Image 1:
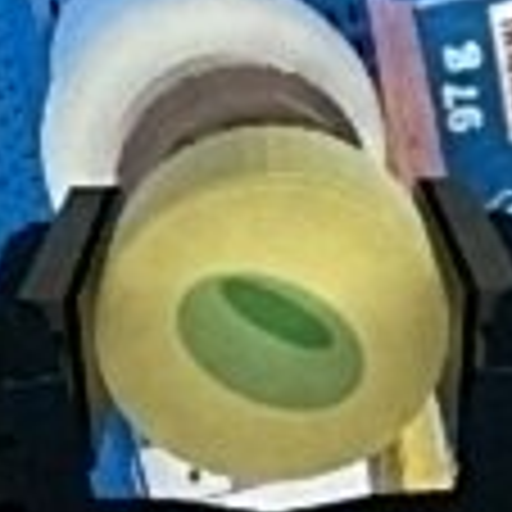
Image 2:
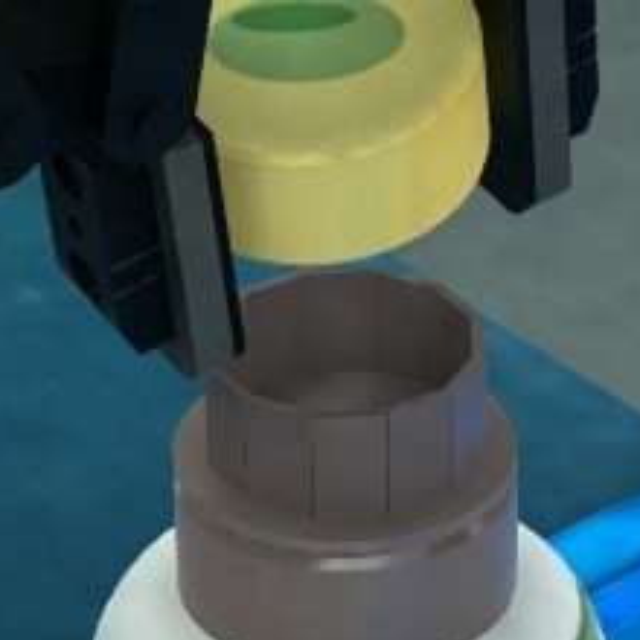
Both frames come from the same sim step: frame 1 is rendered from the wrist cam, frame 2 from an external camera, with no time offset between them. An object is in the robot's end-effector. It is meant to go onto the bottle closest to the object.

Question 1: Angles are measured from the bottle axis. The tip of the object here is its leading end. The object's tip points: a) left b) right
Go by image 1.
b
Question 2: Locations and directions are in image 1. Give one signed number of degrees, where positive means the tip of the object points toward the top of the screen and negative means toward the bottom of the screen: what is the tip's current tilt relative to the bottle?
9
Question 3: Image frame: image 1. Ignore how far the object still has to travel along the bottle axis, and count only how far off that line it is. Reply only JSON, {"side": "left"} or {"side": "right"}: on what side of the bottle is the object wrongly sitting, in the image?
{"side": "left"}
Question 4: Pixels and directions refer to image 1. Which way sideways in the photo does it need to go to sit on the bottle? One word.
right
